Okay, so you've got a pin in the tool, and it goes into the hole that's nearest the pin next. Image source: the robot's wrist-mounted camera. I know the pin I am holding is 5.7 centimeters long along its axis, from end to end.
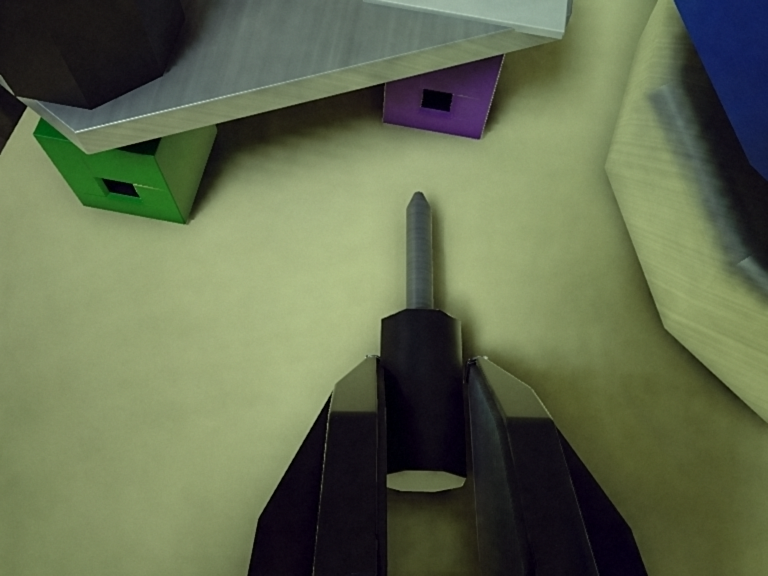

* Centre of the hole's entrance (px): (436, 102)
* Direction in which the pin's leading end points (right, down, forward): [0.02, -0.88, 0.48]
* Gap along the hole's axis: 20.9 mm
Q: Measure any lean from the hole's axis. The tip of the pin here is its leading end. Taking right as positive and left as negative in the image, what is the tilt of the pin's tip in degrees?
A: -10°
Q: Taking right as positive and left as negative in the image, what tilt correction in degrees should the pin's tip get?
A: 10°
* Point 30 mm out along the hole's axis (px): (411, 227)
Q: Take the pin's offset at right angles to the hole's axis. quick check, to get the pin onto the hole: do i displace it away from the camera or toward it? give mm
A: toward the camera, 2.4 mm
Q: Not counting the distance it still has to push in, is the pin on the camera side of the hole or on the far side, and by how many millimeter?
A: On the far side, 2.4 mm.
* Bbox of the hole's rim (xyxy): [420, 90, 452, 114]
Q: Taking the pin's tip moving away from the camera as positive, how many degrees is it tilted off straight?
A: 6°
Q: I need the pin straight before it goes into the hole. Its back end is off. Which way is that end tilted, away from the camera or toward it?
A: Toward the camera.
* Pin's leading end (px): (418, 193)
